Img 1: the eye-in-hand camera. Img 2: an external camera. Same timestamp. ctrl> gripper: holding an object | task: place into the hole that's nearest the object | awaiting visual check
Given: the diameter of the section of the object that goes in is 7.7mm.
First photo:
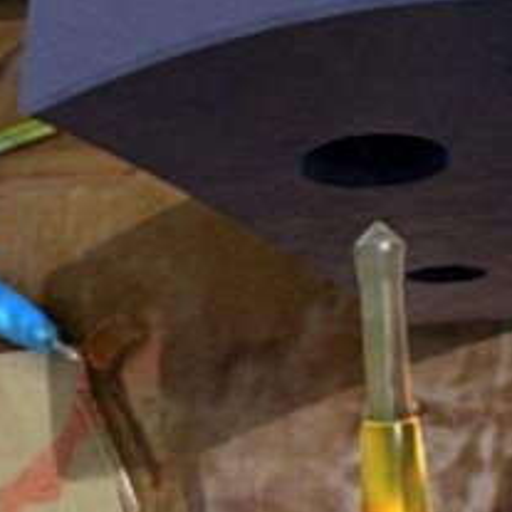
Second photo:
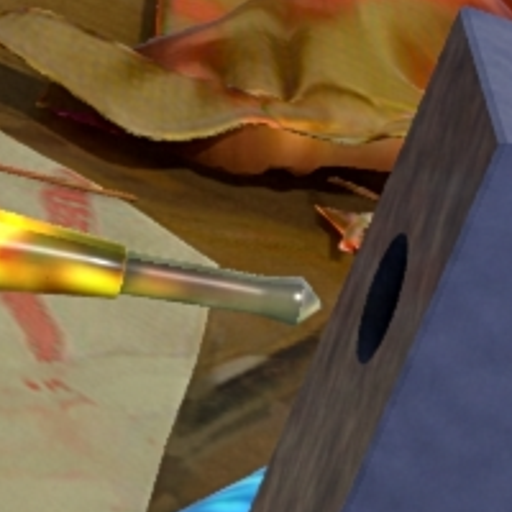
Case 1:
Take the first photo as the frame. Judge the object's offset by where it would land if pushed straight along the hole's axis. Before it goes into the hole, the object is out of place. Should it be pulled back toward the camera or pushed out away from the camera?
Pulled back

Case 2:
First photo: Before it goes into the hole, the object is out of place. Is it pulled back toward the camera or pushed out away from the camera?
Pushed out

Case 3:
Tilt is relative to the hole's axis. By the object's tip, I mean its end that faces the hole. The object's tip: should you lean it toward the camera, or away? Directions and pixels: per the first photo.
away
